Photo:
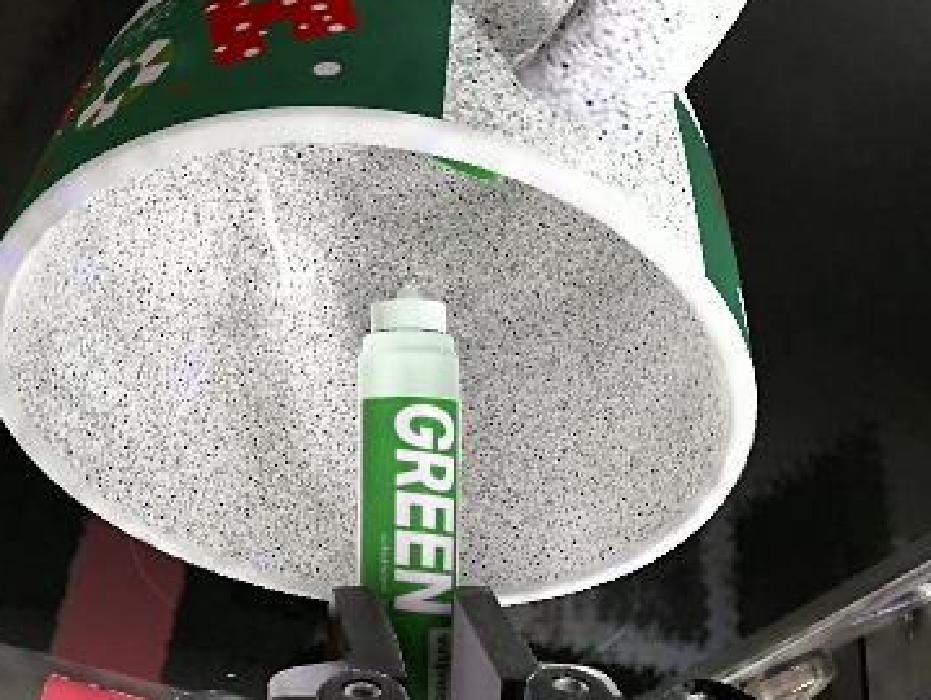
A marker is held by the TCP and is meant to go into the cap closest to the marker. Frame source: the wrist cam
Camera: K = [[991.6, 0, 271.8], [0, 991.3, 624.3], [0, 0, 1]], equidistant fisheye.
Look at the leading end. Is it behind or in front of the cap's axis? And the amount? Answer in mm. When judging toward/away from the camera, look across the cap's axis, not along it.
Can't tell exactly from this view: probably between 11.0 mm in front and 1.0 mm behind. A closer look or another angle would help.
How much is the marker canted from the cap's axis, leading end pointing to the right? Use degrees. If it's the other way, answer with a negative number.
-22
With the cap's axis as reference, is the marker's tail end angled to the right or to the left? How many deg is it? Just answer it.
22° right
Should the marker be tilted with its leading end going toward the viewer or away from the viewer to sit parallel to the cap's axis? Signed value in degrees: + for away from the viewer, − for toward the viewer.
-11
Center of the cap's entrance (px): [461, 164]
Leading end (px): [407, 286]
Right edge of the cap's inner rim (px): [498, 180]
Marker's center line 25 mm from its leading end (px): [408, 424]
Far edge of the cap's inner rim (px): [459, 170]
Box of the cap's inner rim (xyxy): [425, 147, 498, 181]
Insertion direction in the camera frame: [0.37, -0.88, -0.31]
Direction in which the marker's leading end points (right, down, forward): [0.00, -0.99, -0.12]
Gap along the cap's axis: 25.3 mm
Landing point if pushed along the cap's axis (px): [461, 159]
